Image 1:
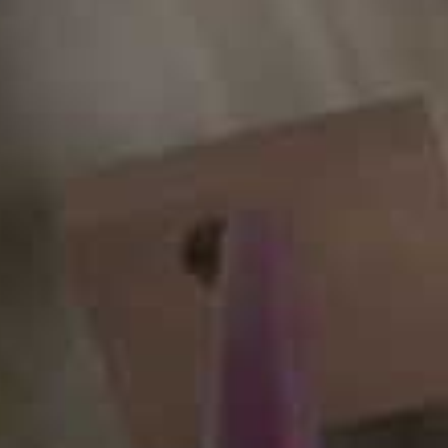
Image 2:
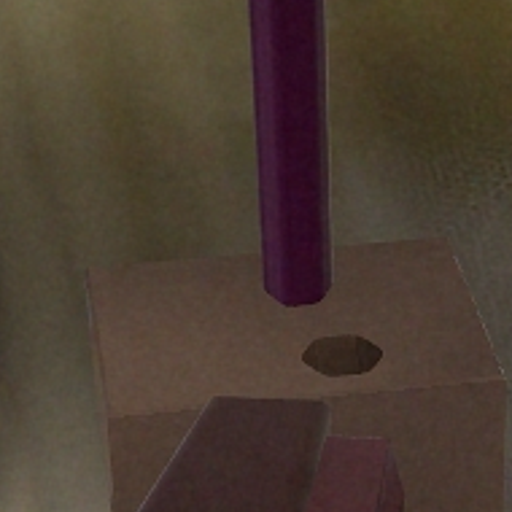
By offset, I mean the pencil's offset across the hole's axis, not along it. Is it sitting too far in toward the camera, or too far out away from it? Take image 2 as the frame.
Too far in toward the camera

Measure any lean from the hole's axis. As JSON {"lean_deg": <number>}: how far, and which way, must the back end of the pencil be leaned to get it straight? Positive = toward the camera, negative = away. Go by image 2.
{"lean_deg": -9}

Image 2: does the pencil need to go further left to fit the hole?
no

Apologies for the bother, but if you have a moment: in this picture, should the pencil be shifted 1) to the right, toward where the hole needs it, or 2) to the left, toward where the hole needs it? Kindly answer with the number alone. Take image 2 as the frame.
1
